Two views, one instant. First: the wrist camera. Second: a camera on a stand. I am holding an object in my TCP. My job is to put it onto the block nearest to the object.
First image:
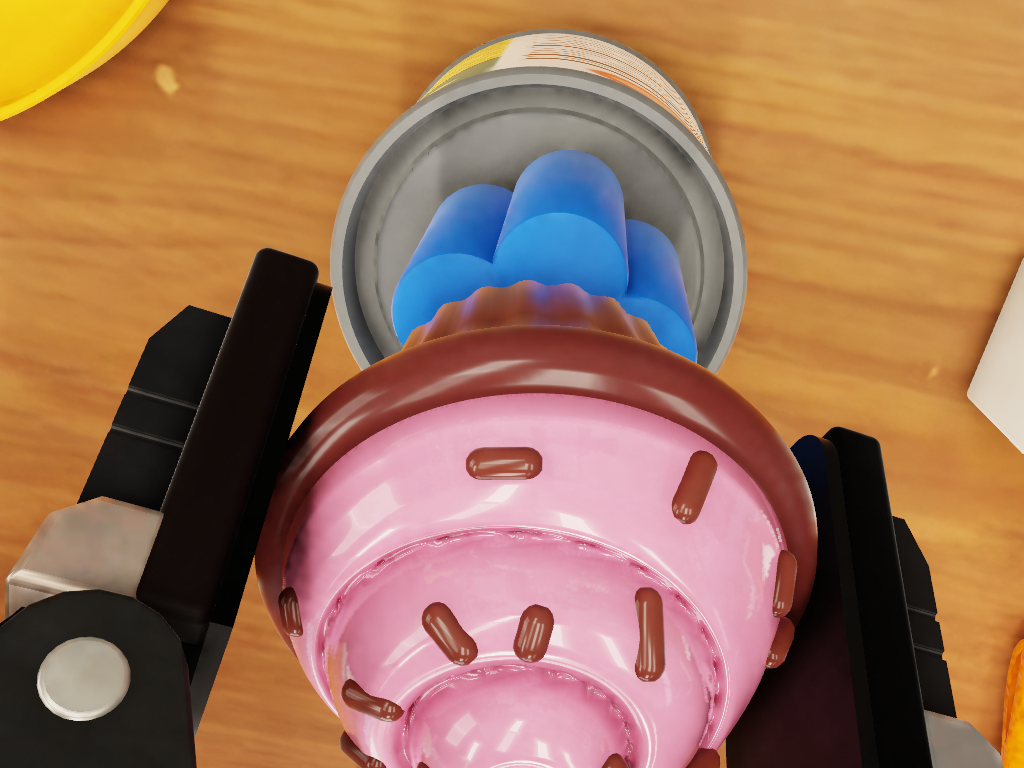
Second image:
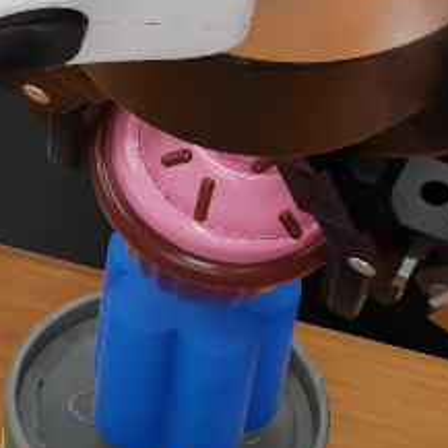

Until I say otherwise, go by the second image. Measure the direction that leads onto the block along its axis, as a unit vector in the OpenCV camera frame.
[-0.13, 0.66, 0.74]
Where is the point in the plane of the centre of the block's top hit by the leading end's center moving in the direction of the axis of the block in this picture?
(201, 276)
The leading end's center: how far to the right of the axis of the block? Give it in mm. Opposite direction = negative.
+0.3
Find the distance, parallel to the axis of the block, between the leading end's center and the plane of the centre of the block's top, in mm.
11.8 mm
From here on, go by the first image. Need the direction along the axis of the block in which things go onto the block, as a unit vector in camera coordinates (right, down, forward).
[0.08, -0.40, 0.91]
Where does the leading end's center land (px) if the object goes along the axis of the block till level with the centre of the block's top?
(539, 363)
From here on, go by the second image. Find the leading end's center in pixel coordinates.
(208, 234)
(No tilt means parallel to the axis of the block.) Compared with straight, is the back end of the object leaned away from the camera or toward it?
Toward the camera
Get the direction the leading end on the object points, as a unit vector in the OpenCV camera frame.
[-0.18, 0.49, 0.85]
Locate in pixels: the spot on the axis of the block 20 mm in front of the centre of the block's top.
(211, 204)
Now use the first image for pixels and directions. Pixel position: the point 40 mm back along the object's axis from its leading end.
(535, 689)
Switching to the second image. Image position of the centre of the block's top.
(199, 276)
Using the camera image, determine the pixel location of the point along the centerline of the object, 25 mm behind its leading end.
(229, 166)
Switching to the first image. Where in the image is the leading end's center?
(533, 403)
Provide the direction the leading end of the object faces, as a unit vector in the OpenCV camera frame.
[0.01, -0.58, 0.82]
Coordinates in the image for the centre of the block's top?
(536, 363)
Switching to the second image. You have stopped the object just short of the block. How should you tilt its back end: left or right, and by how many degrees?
Left, 4°
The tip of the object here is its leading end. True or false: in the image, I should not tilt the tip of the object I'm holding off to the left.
True
